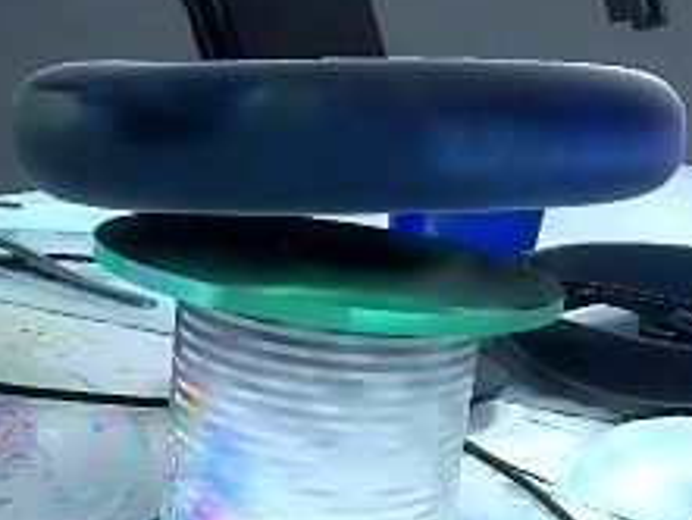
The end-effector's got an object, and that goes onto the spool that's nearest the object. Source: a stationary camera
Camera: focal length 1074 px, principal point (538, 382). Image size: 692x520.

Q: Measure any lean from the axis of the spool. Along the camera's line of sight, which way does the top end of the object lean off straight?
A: Away from the camera

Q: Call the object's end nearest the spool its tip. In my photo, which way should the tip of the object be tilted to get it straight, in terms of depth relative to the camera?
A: Away from the camera

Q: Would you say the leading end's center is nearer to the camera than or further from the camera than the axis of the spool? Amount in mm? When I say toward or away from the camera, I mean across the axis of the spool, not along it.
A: Unclear from this view: probably between 9.0 mm nearer and 3.0 mm further. A closer look or another angle would help.

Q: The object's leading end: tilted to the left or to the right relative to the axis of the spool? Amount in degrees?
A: right, 8.9 degrees

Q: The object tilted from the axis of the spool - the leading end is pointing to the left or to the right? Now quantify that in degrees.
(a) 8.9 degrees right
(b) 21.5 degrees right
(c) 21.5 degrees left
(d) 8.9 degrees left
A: a

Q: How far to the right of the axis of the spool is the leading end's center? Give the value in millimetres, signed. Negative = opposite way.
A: 2.9
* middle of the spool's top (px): (340, 255)
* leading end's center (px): (365, 198)
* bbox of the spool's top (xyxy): [93, 210, 563, 314]
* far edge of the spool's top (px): (345, 221)
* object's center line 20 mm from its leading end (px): (360, 68)
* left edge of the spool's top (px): (98, 222)
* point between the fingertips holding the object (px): (310, 125)
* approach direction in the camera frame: [-0.16, 0.95, 0.26]
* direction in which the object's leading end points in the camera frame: [0.00, 0.97, 0.23]
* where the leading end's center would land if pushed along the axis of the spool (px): (358, 257)
